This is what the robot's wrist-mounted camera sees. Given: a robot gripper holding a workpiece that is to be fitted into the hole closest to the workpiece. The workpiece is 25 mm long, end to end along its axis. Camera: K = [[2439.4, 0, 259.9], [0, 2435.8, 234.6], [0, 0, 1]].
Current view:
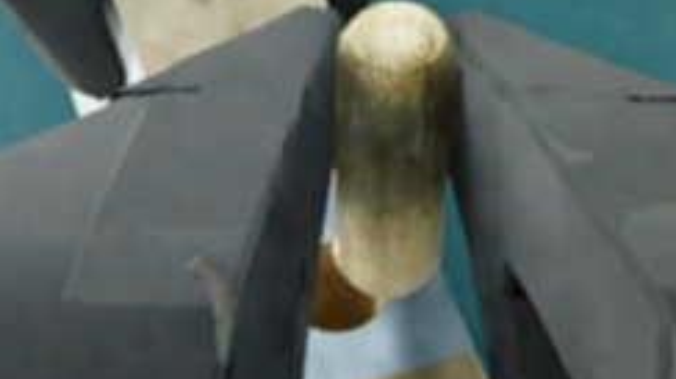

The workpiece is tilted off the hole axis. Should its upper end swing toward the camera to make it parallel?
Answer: yes
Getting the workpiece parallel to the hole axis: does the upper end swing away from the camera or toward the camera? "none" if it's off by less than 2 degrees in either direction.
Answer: toward
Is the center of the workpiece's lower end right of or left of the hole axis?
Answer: right
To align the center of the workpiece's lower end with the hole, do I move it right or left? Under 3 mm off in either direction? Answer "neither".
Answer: left
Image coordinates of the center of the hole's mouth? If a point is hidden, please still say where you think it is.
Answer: (335, 287)
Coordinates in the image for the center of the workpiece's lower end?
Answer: (387, 264)
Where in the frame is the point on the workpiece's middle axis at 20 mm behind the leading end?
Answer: (395, 84)
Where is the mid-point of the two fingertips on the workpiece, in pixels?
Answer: (395, 39)
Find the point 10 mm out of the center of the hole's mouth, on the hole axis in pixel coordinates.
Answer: (336, 219)
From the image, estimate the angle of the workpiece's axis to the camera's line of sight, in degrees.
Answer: 38 degrees
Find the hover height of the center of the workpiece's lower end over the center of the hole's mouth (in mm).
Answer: 3.8 mm
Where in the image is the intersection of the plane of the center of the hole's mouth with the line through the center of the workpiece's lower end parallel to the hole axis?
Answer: (385, 289)
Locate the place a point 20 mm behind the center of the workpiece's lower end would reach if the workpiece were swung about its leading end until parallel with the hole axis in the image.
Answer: (394, 117)
